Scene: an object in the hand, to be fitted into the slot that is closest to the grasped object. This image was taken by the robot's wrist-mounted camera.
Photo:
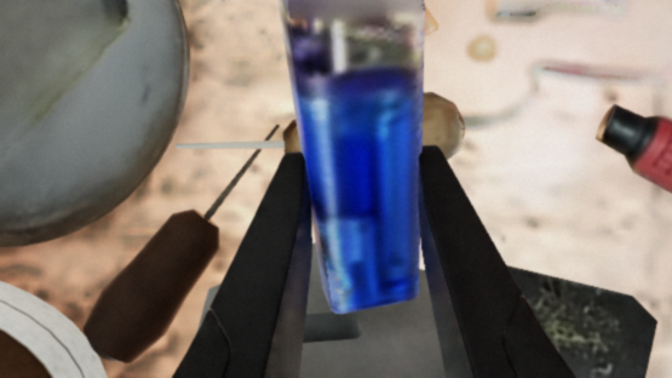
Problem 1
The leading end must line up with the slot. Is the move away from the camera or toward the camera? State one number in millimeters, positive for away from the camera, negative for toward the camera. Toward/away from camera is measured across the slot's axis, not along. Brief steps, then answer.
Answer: Leading end at (370, 295), slot at (317, 327)
Gap along the axis ≈ 14.5 mm
Pushed straight in, it lands at (374, 340)
Its miss has a component of 21.0 px toward the camera
Scale that way ≈ 3.05 px/mm
Offset = 21.0 / 3.05 = 6.9 mm
Final answer: 6.9

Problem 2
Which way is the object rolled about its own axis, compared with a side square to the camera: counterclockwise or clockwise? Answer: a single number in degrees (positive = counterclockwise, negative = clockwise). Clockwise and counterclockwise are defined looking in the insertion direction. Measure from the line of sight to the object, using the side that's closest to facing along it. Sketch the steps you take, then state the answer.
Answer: Across its leading end, its midline runs from (326, 304) to (414, 287)
Square to the camera, that would run from (326, 298) to (415, 292)
So it's rolled about 8° counterclockwise
Final answer: 8

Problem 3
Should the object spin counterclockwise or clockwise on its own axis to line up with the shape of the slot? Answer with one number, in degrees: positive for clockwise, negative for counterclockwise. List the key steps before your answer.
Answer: Across its leading end, its midline runs from (326, 304) to (414, 287)
Matched to the slot, that would run from (326, 298) to (415, 292)
So it's rolled about 8° counterclockwise
Final answer: 8

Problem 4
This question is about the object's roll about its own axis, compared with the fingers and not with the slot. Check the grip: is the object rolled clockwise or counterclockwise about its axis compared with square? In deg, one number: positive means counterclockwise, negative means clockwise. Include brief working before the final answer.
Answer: Across its leading end, its midline runs from (326, 304) to (414, 287)
Square in the fingers, that would run from (326, 297) to (415, 293)
So it's rolled about 10° counterclockwise
Final answer: 10

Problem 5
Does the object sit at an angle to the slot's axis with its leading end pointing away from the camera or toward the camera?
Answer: away

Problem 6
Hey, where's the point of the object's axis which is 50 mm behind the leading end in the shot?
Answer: (359, 132)

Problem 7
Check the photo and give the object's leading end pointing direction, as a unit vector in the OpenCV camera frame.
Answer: [0.05, 0.78, 0.63]

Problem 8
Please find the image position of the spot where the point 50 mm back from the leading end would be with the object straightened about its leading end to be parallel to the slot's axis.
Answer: (354, 104)
